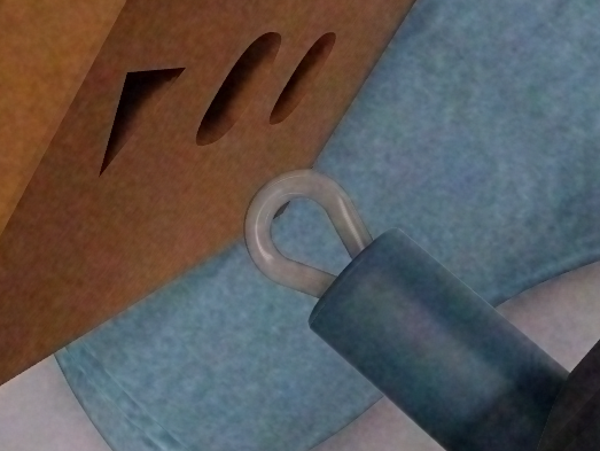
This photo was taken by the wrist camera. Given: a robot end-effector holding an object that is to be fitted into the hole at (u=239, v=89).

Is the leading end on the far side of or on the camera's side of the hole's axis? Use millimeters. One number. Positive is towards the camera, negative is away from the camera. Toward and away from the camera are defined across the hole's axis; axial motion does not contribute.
13
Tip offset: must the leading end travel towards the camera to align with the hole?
No
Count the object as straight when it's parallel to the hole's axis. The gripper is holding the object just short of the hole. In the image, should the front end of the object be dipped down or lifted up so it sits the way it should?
down
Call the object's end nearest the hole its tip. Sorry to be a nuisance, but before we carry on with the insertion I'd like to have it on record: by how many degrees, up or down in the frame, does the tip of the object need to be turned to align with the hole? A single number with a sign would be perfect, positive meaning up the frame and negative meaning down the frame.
-6.3°
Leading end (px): [256, 191]
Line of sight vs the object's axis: 80.7°
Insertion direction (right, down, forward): [-0.82, -0.56, 0.10]
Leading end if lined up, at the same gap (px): [314, 140]
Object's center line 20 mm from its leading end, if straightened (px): [415, 300]
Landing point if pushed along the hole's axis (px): [173, 134]
